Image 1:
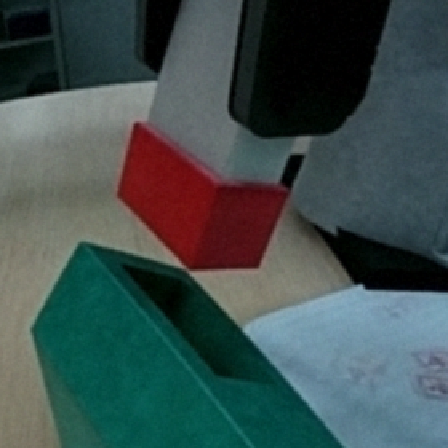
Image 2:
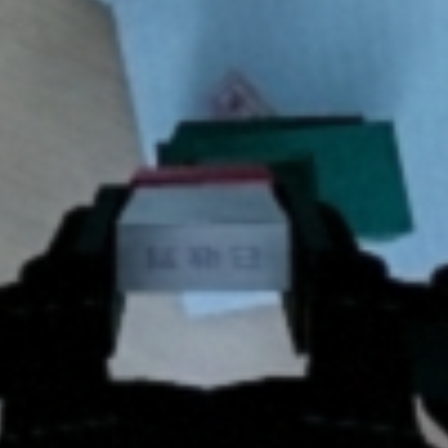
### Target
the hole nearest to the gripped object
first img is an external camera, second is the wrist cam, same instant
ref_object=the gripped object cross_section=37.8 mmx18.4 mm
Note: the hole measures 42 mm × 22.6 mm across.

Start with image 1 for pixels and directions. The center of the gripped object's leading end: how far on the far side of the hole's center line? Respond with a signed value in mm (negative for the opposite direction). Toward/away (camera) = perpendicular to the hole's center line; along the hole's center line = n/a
8

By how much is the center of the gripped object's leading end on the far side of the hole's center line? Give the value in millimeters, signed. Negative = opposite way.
8

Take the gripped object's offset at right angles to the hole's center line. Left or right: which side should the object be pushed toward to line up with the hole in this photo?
right

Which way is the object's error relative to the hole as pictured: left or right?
Left

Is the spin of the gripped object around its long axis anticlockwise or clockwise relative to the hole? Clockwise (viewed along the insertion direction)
Clockwise

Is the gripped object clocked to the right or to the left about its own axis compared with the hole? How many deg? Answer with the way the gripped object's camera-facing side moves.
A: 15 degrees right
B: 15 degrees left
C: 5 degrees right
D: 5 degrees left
D

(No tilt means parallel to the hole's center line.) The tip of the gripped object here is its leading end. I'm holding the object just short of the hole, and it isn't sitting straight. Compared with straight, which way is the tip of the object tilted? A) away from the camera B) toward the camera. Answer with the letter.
A

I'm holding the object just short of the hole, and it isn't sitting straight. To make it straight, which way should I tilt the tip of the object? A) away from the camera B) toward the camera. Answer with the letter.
B

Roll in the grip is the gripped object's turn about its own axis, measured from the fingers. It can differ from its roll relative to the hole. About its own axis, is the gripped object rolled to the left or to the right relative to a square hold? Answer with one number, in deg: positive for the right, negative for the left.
0

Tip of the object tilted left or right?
Right

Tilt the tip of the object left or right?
Left
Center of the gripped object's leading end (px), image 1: (183,229)
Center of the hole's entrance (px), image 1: (197,321)
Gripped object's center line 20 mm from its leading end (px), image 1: (207,153)
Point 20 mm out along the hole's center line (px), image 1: (248,254)
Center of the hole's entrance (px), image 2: (252,189)
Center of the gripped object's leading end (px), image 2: (202,198)
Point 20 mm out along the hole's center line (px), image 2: (257,175)
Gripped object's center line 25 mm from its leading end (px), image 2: (202,215)
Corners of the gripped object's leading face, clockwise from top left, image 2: (137,167), (266,165), (267,228), (137,230)
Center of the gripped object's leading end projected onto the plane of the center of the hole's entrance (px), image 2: (201,206)
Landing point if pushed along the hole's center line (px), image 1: (150,278)
